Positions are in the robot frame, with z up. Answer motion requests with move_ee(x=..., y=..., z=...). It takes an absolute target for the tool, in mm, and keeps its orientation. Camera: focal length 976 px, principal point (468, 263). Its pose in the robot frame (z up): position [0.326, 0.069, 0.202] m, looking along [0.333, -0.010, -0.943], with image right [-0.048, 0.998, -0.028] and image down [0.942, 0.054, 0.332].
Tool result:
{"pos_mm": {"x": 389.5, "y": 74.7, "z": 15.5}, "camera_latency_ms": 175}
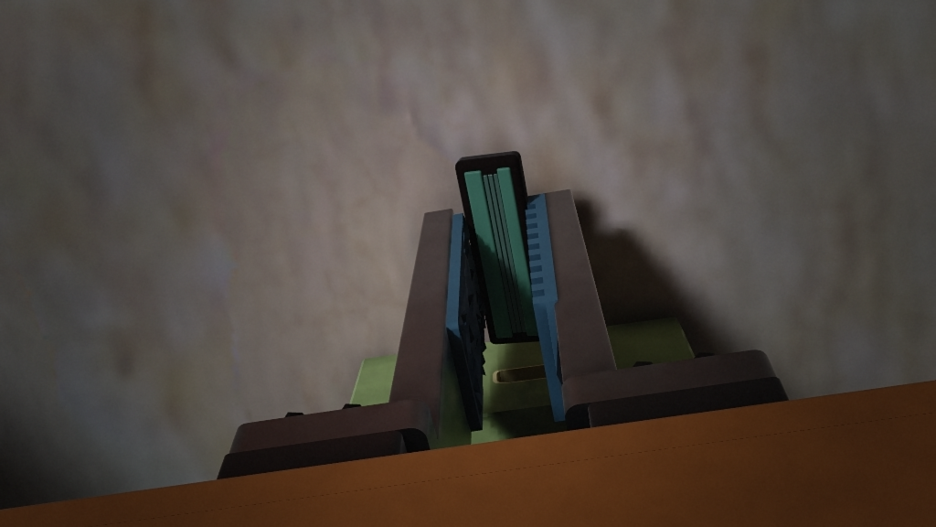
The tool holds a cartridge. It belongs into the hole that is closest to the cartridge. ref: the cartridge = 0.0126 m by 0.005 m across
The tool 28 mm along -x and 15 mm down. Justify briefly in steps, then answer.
Now at {"x": 389.5, "y": 74.7, "z": 15.5}
Move by {"x": -28.0, "y": 0.0, "z": -15.0}
x: 389.5 - 28.0 = 361.5
y: 74.7 + 0.0 = 74.7
z: 15.5 - 15.0 = 0.5
So: move_ee(x=361.5, y=74.7, z=0.5)

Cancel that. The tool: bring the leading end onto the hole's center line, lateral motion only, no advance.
move_ee(x=389.4, y=75.3, z=17.3)
